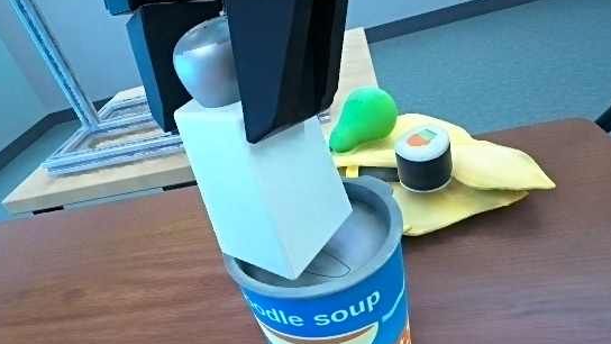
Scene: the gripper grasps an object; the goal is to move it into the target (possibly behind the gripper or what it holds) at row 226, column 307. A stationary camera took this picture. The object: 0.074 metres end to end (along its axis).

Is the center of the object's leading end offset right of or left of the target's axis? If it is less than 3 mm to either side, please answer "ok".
left
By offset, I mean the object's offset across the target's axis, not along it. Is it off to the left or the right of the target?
left
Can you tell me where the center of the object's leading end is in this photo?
(286, 232)
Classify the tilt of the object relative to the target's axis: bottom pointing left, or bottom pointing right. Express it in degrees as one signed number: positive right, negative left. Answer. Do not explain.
1.4
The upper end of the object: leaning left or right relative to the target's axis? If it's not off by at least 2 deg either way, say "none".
none
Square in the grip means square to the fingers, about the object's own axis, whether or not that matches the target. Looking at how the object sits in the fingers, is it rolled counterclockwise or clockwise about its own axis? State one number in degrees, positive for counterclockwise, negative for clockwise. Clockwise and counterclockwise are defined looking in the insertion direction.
-0.4
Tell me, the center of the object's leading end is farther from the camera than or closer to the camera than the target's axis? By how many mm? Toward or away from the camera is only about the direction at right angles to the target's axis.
closer, 3.1 mm
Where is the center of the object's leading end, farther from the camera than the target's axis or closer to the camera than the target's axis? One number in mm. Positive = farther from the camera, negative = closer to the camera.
-3.1
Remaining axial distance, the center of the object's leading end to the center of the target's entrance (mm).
2.3 mm
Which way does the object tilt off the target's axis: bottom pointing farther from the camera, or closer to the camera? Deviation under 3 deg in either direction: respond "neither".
neither
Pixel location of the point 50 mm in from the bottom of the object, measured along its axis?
(240, 106)
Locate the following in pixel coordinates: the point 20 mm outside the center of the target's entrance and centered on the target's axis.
(294, 181)
